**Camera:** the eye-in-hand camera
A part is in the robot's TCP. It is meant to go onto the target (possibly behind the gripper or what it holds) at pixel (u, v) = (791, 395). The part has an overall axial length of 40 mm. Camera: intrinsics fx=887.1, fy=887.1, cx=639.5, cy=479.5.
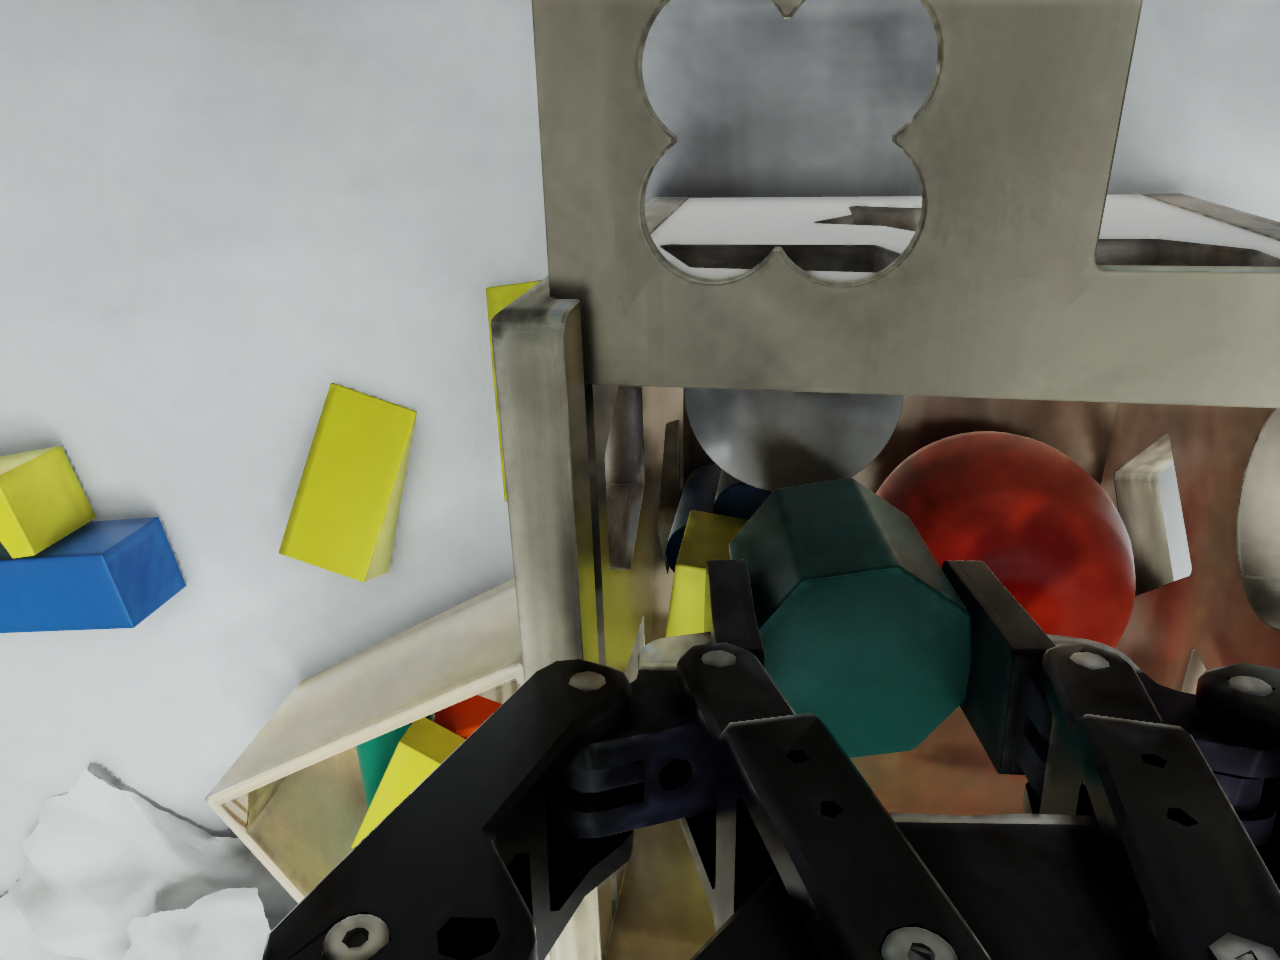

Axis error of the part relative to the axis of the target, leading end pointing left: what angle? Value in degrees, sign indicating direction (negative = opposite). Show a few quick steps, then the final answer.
Leading end at (821, 562)
30 mm back along its center line: (847, 637)
If it were straight, that would be at (824, 642)
The difference has a component of 23.6 px right
At about 5.62 px/mm, that's 23.6 / 5.62 = 4.2 mm
Its back end leans asin(4.2 / 30) = 8° that way, so its leading end points left
=> 8

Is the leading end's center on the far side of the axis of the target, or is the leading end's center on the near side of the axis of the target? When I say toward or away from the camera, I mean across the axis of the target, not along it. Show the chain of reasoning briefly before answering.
Leading end at (821, 562), target at (791, 395)
Gap along the axis ≈ 31.5 mm
Pushed straight on, it lands at (820, 500)
Its miss has a component of 105.0 px to the far side
Scale that way ≈ 3.87 px/mm
Offset = 105.0 / 3.87 = 27.1 mm
=> far side

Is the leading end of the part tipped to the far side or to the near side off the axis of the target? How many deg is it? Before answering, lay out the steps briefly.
Leading end at (821, 562)
30 mm back along its center line: (847, 637)
If it were straight, that would be at (824, 642)
The difference has a component of 5.5 px to the near side
At about 4.63 px/mm, that's 5.5 / 4.63 = 1.2 mm
Its back end leans asin(1.2 / 30) = 2° that way, so its leading end points to the far side
=> far side, 2°

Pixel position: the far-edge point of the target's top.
(791, 494)

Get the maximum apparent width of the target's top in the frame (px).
221 px

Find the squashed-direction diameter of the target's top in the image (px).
203 px

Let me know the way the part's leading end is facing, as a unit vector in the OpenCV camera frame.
[0.03, -0.36, 0.93]

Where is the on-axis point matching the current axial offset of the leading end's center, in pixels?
(788, 444)

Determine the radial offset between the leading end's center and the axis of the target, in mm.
28.0 mm
